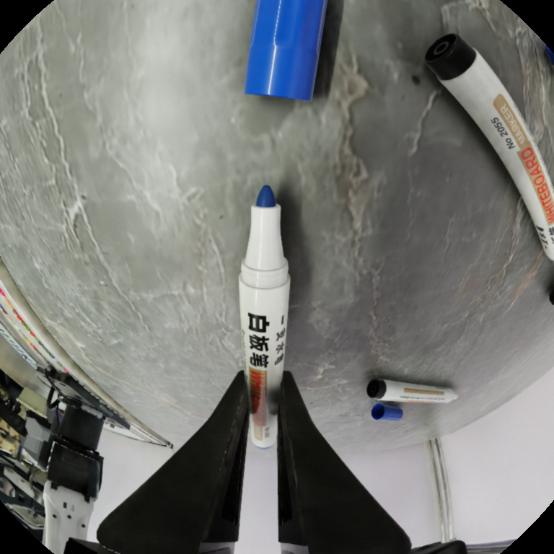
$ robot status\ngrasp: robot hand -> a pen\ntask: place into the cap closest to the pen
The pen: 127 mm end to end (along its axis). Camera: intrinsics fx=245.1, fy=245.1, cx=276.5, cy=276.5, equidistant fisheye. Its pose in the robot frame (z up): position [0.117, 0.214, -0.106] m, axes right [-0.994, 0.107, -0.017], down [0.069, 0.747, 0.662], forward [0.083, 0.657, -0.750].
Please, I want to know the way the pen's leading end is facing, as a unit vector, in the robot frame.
[-0.14, -0.97, -0.22]

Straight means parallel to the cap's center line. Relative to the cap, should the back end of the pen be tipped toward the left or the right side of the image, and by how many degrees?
Toward the left side, 4 degrees

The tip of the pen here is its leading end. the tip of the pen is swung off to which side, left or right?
left

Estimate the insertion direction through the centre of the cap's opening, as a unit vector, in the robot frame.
[-0.23, -0.97, 0.00]

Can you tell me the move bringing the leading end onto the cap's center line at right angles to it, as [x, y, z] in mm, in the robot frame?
[-0.1, 0.0, -2.0]

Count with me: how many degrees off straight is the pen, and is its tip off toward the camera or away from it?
13 degrees, away from the camera.
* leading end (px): [266, 184]
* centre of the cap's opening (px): [277, 96]
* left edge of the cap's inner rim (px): [248, 94]
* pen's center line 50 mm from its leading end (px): [263, 347]
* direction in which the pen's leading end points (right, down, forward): [0.04, -0.87, -0.48]
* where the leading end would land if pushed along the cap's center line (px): [277, 96]
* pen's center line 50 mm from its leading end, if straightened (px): [253, 322]
